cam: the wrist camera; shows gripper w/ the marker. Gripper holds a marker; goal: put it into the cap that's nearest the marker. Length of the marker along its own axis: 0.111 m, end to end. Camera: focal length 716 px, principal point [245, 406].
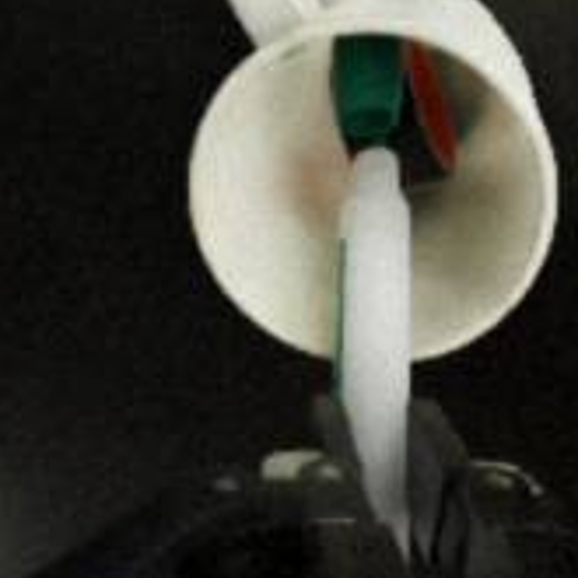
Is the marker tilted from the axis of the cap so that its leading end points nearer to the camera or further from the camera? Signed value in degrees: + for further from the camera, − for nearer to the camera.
6

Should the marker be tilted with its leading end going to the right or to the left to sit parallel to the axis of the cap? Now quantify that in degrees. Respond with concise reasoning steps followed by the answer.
Leading end at [375, 135]
50 mm back along its center line: [372, 314]
If it were straight, that would be at [369, 321]
The difference has a component of 2.9 px to the right
At about 4.04 px/mm, that's 2.9 / 4.04 = 0.7 mm
Its tail end leans asin(0.7 / 50) = 1° that way, so its leading end points to the left
Final answer: 1° right

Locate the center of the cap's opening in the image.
[366, 121]

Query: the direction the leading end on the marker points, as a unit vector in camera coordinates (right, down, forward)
[0.06, -0.97, 0.22]

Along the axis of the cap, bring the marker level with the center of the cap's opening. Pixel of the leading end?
[376, 124]

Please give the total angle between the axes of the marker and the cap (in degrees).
6
